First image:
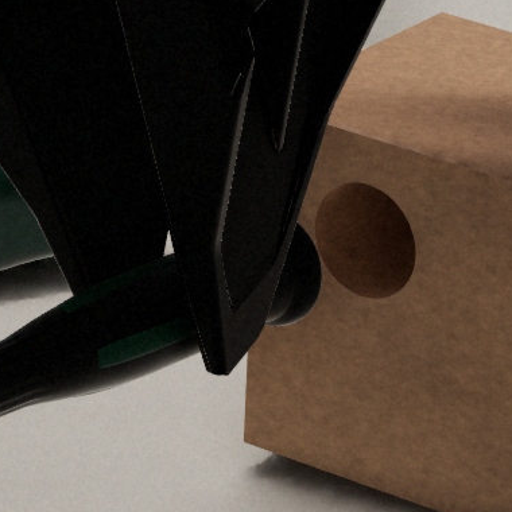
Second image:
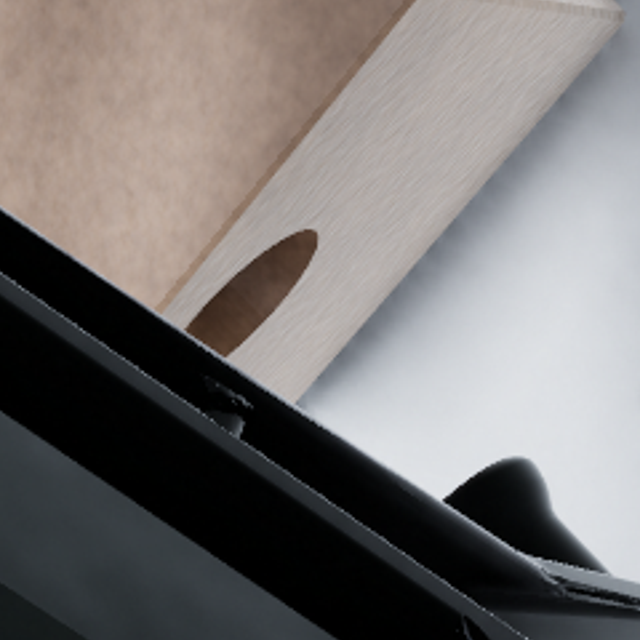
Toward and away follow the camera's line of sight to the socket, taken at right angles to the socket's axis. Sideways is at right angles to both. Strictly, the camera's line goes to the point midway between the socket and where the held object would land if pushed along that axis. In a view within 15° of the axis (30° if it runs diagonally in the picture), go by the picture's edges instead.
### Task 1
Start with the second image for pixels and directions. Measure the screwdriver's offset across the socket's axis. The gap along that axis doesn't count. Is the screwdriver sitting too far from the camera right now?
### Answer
No
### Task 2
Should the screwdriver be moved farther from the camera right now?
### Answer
Yes
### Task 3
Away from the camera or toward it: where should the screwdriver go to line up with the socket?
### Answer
Away from it
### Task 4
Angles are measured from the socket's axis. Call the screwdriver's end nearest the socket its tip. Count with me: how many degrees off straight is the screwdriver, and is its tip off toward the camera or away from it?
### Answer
4 degrees, away from the camera.
